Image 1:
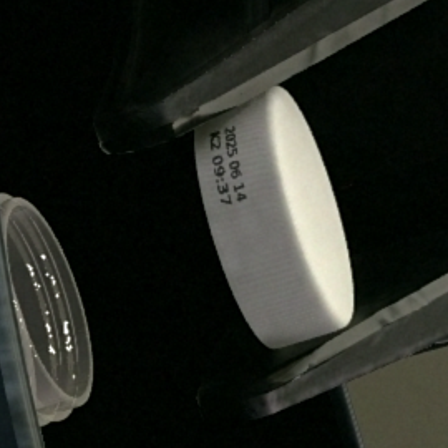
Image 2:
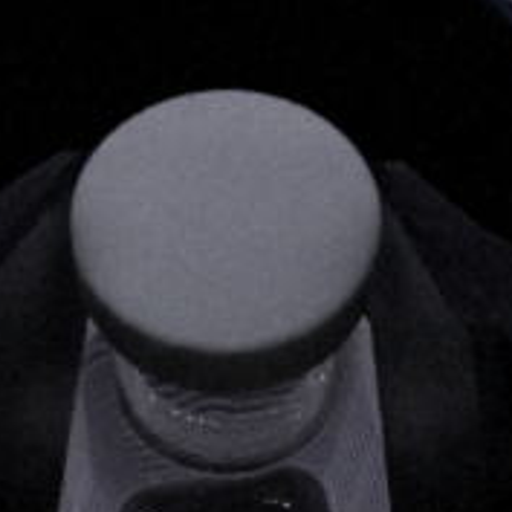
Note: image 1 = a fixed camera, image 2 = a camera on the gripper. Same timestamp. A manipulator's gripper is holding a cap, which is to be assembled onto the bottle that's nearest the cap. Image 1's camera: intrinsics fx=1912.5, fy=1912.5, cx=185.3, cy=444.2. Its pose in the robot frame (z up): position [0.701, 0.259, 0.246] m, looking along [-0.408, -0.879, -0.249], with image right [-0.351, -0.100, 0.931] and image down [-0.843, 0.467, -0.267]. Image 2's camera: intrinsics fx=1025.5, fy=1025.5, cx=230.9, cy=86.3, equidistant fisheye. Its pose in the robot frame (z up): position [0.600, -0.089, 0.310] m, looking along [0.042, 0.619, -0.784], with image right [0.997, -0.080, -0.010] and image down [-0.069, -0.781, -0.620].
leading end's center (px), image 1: (240, 227)
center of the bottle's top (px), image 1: (50, 301)
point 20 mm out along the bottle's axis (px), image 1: (166, 264)
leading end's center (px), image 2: (226, 258)
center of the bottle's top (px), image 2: (224, 326)
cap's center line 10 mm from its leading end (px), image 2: (225, 218)
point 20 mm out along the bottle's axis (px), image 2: (221, 268)
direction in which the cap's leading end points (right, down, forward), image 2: [0.01, 0.64, 0.76]
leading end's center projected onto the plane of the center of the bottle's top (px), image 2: (229, 353)
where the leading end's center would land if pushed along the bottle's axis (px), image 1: (54, 286)
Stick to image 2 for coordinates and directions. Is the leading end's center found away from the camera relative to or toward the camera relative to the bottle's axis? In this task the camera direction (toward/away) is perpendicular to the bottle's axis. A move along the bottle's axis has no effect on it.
toward
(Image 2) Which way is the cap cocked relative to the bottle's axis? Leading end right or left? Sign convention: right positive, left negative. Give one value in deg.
0
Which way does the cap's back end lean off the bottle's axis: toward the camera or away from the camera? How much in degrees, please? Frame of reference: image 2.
away, 2 deg
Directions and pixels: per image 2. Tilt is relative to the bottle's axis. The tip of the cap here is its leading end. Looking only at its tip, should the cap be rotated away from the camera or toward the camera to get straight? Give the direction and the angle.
Away from the camera, 2°
